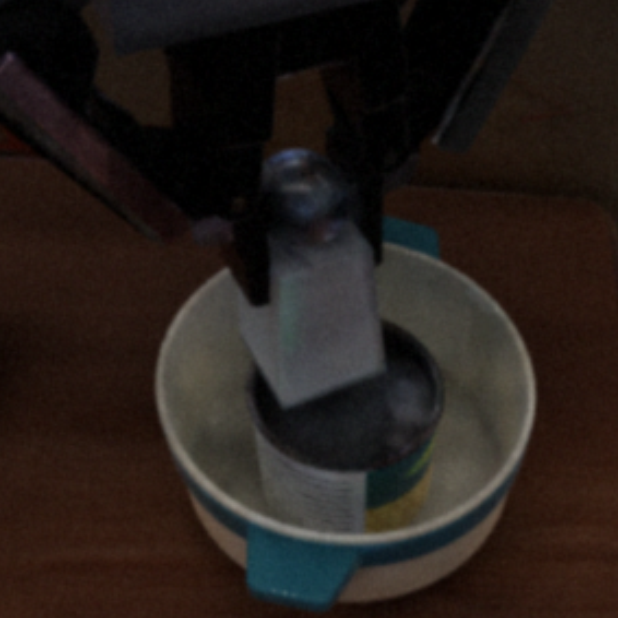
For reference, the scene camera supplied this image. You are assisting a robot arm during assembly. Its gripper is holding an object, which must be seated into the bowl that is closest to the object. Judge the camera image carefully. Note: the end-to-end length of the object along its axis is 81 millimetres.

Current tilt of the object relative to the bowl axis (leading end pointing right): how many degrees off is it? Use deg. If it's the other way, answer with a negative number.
0.7
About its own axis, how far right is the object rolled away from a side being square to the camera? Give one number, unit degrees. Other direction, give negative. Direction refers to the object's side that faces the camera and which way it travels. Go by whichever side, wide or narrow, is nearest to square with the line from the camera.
22.1
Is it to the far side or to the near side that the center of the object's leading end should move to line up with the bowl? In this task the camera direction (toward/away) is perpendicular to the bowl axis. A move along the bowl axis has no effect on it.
Near side
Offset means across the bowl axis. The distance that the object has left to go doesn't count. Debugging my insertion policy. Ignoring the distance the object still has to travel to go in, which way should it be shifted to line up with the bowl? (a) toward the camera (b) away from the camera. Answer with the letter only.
a
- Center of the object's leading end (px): [313, 354]
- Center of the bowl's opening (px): [352, 376]
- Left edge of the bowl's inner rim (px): [163, 375]
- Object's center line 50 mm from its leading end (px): [305, 246]
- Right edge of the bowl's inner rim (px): [527, 378]
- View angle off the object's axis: 37.7°
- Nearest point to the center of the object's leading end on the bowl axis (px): [352, 364]
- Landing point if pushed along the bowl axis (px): [314, 367]
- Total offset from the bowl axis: 13.0 mm
